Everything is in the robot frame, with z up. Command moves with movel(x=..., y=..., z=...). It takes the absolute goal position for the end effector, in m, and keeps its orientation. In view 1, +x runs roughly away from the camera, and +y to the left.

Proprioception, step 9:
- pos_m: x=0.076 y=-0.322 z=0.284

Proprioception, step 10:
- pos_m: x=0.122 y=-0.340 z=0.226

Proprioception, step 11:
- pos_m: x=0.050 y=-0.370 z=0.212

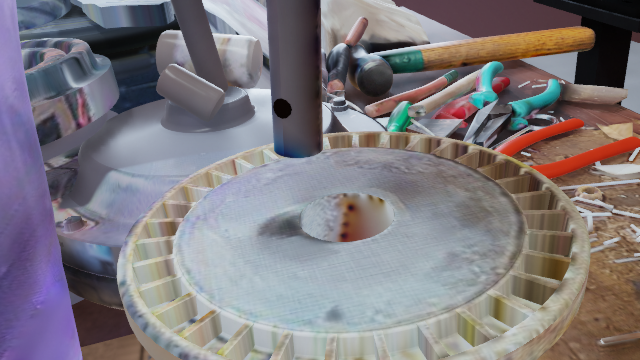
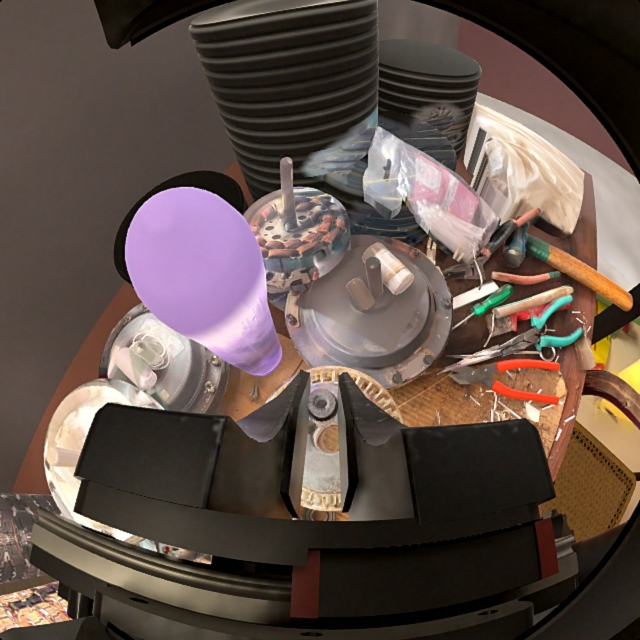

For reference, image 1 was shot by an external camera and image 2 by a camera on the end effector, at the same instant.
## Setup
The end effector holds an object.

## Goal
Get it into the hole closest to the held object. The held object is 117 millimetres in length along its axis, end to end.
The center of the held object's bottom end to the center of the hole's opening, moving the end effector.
movel(x=0.041, y=-0.382, z=0.194)
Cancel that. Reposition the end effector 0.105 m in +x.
movel(x=0.155, y=-0.370, z=0.212)
